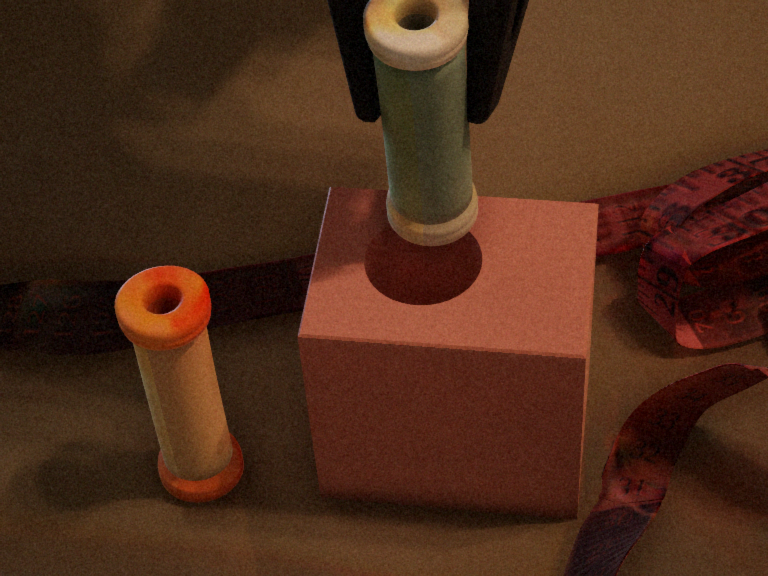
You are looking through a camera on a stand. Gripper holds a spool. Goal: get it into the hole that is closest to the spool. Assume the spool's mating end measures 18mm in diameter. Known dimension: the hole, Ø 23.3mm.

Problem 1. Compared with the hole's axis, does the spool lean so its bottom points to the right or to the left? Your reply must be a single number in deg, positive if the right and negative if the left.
1

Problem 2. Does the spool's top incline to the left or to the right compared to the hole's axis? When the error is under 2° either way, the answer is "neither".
neither

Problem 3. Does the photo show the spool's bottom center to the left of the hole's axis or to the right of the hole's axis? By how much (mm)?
right, 2 mm

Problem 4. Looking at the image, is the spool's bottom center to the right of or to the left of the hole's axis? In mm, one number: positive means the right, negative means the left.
2

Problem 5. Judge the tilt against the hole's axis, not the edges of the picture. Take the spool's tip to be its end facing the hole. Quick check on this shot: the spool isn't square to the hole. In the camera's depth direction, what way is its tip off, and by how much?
Away from the camera, 5°

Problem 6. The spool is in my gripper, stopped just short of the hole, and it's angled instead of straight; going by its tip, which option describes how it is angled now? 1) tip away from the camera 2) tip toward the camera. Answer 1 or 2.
1

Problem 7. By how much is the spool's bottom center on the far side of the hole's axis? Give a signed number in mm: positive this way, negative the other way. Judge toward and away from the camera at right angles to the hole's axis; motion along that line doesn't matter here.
9

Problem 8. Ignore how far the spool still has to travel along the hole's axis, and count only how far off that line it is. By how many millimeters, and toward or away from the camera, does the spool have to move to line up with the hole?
9 mm toward the camera.

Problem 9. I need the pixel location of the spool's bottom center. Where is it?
x=432, y=212

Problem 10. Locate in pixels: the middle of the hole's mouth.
x=423, y=259

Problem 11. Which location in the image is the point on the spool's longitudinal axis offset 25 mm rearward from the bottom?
x=425, y=131

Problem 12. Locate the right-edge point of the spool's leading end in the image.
x=478, y=209

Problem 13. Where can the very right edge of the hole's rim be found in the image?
x=482, y=256

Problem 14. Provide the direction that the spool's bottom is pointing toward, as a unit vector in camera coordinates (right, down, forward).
[0.07, 0.58, 0.81]

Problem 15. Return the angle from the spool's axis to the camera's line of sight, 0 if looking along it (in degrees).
38°

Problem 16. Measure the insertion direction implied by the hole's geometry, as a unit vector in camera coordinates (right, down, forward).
[0.05, 0.64, 0.76]

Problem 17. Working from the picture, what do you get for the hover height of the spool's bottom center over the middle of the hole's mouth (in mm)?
4 mm

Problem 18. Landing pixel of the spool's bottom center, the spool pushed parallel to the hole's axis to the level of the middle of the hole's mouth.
x=433, y=226

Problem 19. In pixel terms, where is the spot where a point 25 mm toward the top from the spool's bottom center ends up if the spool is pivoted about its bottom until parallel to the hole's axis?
x=428, y=122

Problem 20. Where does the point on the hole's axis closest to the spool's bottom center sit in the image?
x=422, y=245

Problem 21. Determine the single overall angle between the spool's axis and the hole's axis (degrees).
5°
